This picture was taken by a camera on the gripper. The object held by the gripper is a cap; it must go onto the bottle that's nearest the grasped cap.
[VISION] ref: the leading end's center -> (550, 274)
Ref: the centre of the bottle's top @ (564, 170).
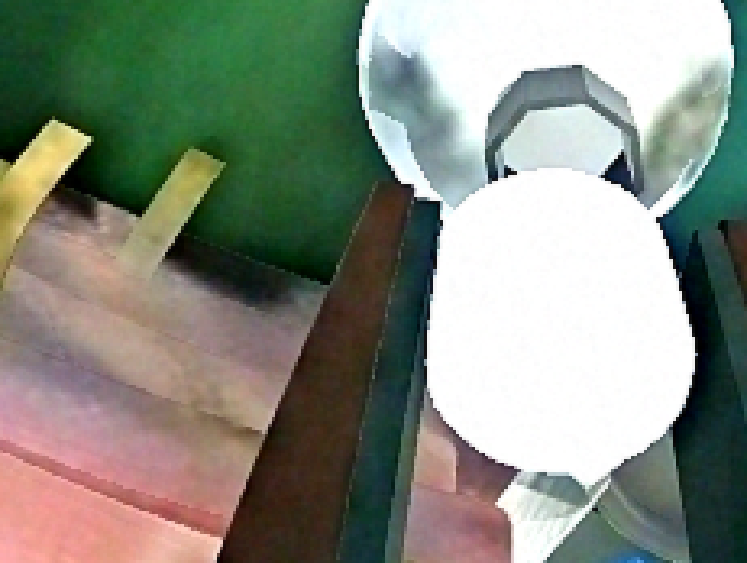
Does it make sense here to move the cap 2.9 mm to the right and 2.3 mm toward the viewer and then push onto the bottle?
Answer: Not yet. Swing the cap's back end 5.3 degrees toward the viewer, pivoting on its leading end. Then make that move, and push it straight on.

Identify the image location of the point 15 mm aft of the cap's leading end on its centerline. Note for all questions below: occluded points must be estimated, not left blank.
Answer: (554, 359)

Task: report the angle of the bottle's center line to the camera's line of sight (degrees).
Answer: 23.5 degrees

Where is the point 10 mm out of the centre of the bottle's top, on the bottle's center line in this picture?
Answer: (567, 201)

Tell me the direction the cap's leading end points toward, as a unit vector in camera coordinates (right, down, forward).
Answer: [-0.04, -0.54, 0.84]

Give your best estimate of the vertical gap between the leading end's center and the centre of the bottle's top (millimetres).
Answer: 24.8 mm

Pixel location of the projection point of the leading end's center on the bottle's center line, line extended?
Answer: (573, 255)

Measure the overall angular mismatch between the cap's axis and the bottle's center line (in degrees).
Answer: 5.4 degrees
